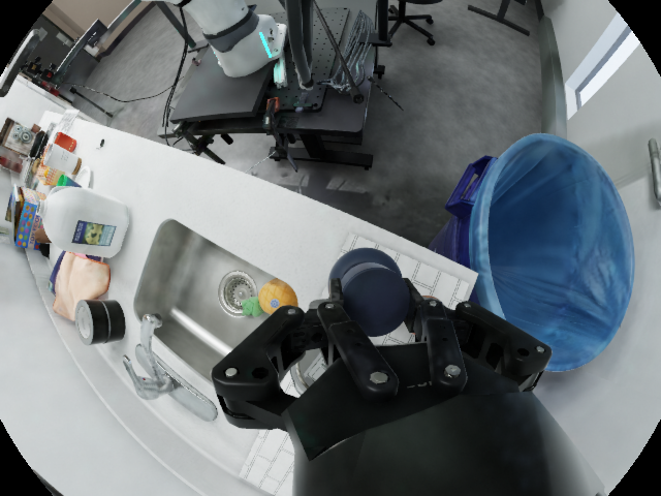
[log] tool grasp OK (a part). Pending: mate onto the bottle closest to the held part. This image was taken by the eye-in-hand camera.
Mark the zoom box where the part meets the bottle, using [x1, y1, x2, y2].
[310, 230, 420, 340]
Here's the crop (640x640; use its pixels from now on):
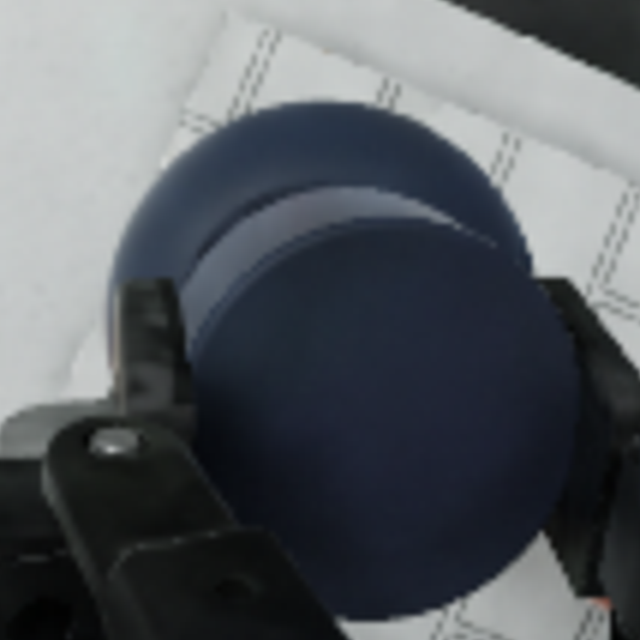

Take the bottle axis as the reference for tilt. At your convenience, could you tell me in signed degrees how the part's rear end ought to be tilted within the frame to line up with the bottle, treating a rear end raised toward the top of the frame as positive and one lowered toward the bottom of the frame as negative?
+11°
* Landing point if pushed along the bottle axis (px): [343, 359]

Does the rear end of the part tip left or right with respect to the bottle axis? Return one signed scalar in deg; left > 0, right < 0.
-9

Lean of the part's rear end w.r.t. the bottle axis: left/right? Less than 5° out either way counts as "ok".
Right
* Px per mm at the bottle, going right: 7.5
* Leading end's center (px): [342, 366]
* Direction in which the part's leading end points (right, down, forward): [-0.01, -0.05, 1.00]
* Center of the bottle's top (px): [314, 321]

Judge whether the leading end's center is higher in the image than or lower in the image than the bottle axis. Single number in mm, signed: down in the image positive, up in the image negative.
5

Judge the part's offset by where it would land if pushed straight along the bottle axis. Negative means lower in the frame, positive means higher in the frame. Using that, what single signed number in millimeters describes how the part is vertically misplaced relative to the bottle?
-5 mm
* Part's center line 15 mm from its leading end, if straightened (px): [341, 371]
